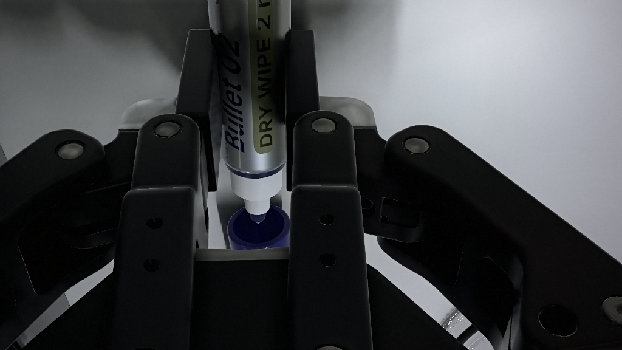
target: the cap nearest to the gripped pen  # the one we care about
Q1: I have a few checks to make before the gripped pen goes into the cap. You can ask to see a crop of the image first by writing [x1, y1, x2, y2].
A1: [200, 150, 320, 270]
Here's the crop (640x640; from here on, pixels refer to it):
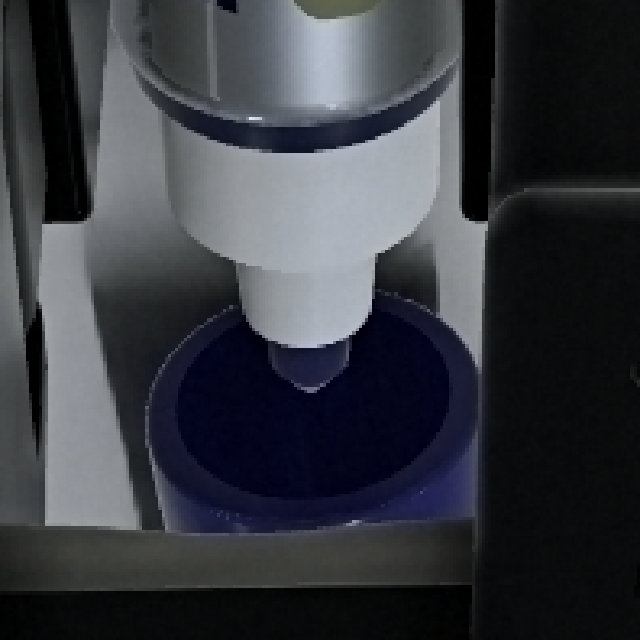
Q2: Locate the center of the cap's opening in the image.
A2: (313, 397)
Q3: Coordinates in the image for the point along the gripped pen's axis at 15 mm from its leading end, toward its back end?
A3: (303, 192)
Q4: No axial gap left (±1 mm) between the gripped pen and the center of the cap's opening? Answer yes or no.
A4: yes
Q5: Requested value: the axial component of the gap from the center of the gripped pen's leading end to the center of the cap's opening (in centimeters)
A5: 0.07
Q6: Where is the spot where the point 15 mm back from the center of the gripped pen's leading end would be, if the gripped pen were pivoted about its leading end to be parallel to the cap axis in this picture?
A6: (283, 194)
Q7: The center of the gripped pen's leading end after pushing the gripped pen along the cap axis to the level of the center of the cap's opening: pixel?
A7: (312, 403)
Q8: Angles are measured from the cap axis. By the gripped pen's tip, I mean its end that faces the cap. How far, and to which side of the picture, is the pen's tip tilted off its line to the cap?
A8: 4° to the left
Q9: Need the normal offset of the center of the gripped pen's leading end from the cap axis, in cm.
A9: 0.04
